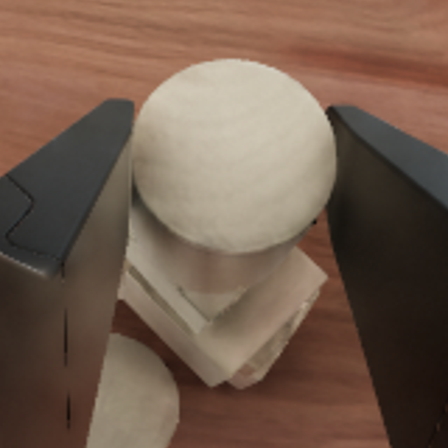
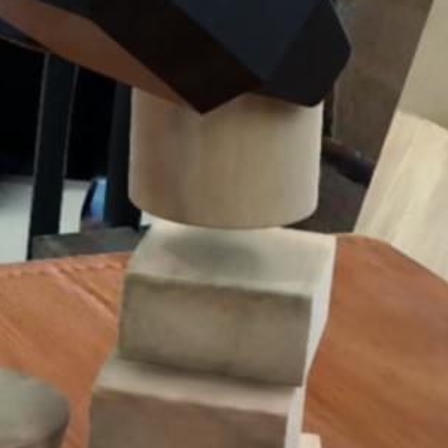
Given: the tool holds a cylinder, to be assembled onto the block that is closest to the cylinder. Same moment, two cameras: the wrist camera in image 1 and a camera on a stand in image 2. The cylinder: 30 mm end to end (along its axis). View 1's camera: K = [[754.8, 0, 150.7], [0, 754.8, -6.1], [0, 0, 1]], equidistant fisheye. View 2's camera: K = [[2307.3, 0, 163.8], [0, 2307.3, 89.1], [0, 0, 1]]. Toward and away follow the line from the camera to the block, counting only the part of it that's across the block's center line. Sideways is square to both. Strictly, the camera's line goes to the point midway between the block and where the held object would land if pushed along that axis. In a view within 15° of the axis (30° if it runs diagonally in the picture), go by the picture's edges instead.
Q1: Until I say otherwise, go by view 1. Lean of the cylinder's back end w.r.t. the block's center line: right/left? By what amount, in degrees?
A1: 2 degrees left

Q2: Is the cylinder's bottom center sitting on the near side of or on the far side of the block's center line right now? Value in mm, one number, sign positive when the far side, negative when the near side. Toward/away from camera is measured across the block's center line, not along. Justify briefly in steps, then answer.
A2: View 1: bottom at (214, 213), block at (211, 214)
View 2: bottom at (222, 201), block at (233, 250)
Let g be the gap along the axis, d the offset away from view 1's camera, and s the offset to the right in view 1
s ≈ 0.4 mm
In view 1 it looks 0.3 mm out along the axis: 0.34 g + 0.94 d = 0.3
In view 2 it looks 7.4 mm out along the axis: 0.94 g + 0.09 d - 0.32 s = 7.4
Solving: g = 8.3 mm, d = -2.7 mm
So: -2.7

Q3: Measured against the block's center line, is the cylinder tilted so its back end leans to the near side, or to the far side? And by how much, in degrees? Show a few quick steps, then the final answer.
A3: Bottom at (214, 213)
30 mm back along its center line: (236, 149)
If it were straight, that would be at (245, 146)
The difference has a component of 6.1 px to the near side
At about 6.57 px/mm, that's 6.1 / 6.57 = 0.9 mm
Its back end leans asin(0.9 / 30) = 2° that way, so its bottom points to the far side
So: 2 degrees to the near side
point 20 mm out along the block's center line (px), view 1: (228, 176)
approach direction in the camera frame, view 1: [-0.07, 0.57, 0.82]
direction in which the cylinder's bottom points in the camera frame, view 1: [-0.03, 0.55, 0.83]
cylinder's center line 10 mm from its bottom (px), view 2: (226, 138)
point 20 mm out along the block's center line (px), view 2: (245, 127)
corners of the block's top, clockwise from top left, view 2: (159, 208), (337, 234), (313, 296), (121, 267)
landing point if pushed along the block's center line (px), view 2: (217, 251)
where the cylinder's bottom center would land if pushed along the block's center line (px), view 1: (207, 227)
